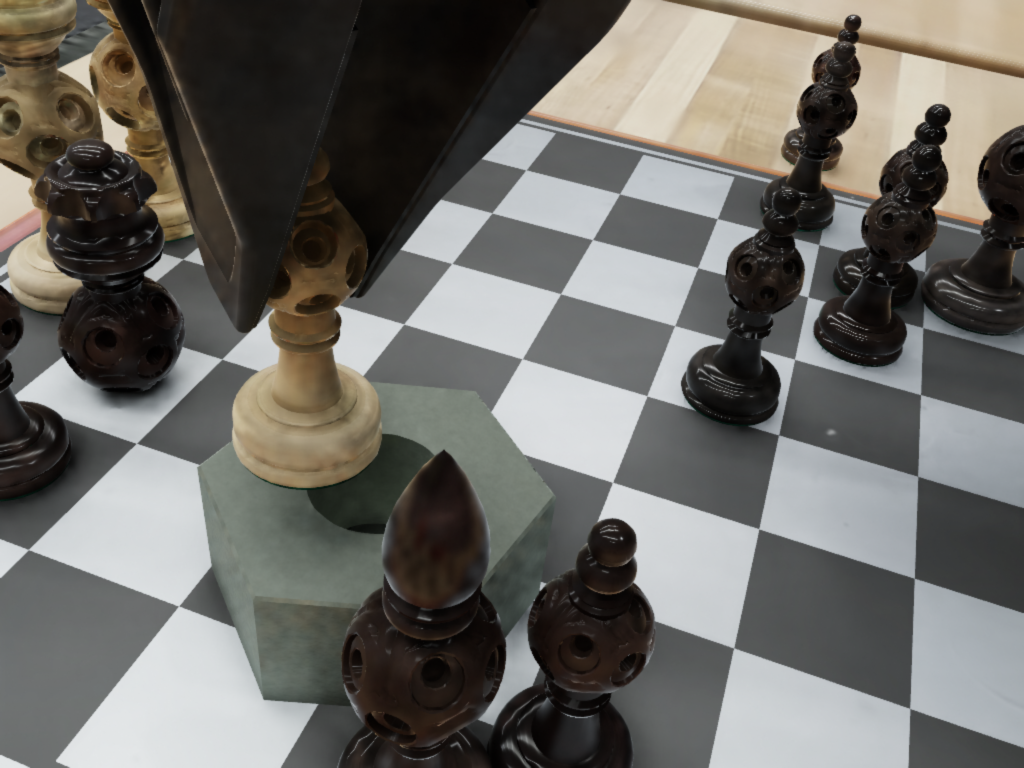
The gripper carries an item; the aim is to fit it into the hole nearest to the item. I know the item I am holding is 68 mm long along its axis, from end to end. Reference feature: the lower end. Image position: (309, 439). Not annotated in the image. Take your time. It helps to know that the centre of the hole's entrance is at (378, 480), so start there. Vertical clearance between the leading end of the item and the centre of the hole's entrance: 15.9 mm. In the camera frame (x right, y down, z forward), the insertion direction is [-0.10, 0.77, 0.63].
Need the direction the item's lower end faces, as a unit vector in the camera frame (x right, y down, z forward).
[-0.10, 0.77, 0.62]

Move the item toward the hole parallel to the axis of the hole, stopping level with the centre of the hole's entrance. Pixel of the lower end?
(311, 496)

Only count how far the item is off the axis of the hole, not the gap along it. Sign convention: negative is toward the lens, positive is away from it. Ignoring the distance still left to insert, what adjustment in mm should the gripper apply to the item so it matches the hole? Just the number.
4.1
